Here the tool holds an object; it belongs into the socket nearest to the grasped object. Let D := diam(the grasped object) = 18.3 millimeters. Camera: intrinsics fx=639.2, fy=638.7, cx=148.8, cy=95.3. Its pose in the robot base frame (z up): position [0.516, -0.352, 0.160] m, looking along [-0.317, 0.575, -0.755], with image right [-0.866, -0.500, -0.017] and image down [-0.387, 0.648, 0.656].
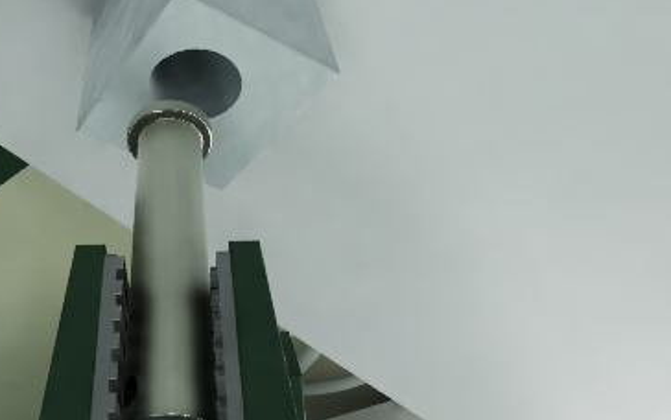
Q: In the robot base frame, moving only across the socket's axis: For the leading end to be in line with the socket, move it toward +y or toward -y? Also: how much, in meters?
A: -y, 0.0049 m
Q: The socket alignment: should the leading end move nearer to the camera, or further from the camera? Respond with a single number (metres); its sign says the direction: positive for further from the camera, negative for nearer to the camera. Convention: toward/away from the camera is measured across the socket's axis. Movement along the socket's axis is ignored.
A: -0.0021
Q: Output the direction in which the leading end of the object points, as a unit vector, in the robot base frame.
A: [-0.04, 0.05, -1.00]
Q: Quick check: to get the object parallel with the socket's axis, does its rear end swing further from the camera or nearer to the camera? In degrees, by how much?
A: further, 3°
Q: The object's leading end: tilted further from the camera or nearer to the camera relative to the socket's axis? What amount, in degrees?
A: further, 3°
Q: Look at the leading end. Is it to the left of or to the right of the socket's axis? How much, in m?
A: left, 0.0059 m
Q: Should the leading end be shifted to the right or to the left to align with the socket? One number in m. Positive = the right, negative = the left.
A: 0.0059
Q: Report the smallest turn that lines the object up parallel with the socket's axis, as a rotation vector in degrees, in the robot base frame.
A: [-3, -2, 0]
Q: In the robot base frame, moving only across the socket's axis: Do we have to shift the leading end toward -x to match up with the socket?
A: yes
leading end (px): [169, 132]
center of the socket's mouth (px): [194, 86]
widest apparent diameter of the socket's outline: 94 px
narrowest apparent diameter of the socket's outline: 71 px
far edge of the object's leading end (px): [171, 162]
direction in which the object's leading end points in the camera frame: [0.03, -0.61, 0.79]
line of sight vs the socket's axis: 40°
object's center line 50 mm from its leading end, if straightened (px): [172, 354]
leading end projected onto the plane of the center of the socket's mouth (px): [169, 94]
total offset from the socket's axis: 0.0062 m
